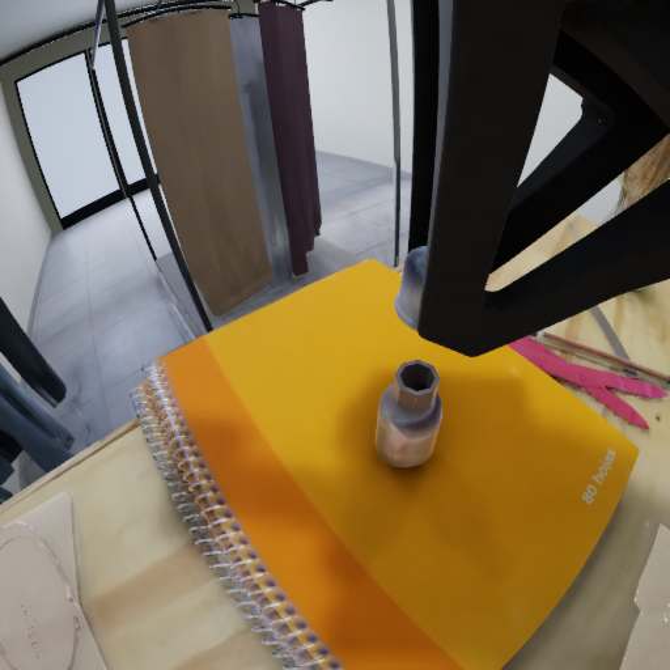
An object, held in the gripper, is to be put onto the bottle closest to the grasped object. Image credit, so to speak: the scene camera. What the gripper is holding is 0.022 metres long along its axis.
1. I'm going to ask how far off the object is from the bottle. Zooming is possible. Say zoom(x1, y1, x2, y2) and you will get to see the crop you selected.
zoom(330, 270, 520, 460)
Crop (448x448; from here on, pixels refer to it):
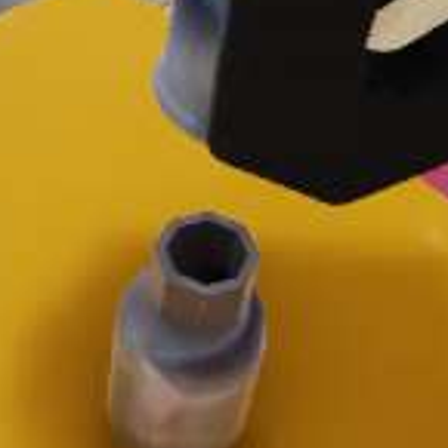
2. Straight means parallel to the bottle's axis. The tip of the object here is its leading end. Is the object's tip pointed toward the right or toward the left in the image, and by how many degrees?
Toward the left, 5°
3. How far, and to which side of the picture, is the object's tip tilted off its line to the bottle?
5° to the left
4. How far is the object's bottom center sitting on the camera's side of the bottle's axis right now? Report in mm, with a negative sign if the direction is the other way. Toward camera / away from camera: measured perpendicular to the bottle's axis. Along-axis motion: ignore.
-0.5
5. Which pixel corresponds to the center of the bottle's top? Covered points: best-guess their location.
(207, 251)
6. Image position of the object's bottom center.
(238, 95)
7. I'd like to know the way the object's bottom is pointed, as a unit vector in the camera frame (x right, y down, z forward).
[-0.01, 0.70, 0.72]
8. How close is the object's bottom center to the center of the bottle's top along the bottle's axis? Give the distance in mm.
23.7 mm
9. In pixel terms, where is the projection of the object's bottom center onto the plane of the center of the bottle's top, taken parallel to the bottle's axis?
(210, 248)
